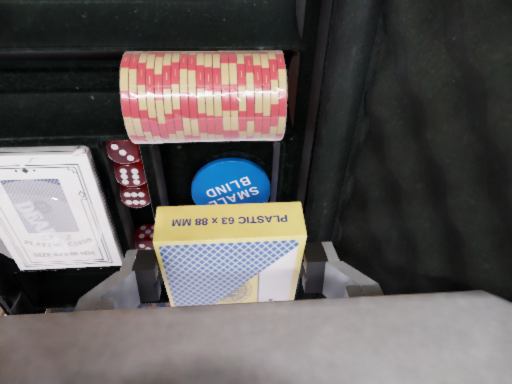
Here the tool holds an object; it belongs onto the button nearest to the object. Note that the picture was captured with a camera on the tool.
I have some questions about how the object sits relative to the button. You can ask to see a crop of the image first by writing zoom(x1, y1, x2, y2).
zoom(90, 90, 350, 350)
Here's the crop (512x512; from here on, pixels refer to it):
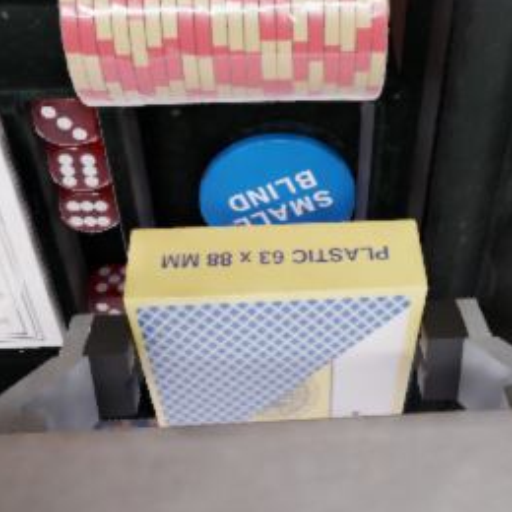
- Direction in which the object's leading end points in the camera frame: [-0.07, -0.74, 0.67]
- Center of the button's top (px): (278, 202)
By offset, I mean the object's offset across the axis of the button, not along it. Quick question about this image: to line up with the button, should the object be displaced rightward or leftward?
It should be displaced rightward.
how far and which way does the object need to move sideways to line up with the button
1 mm right
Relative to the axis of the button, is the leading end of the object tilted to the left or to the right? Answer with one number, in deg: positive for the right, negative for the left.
0
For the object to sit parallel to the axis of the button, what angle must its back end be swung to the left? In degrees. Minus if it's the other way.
0
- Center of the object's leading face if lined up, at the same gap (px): (283, 321)
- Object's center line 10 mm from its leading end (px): (280, 363)
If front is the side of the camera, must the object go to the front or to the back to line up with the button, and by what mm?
To the front, 4 mm.
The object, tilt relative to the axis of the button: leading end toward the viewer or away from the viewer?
Toward
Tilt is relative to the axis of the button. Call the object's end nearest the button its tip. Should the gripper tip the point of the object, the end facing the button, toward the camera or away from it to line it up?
Away from it
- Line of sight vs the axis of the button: 42 degrees
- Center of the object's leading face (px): (279, 331)
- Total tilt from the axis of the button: 6 degrees
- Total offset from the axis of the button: 4 mm
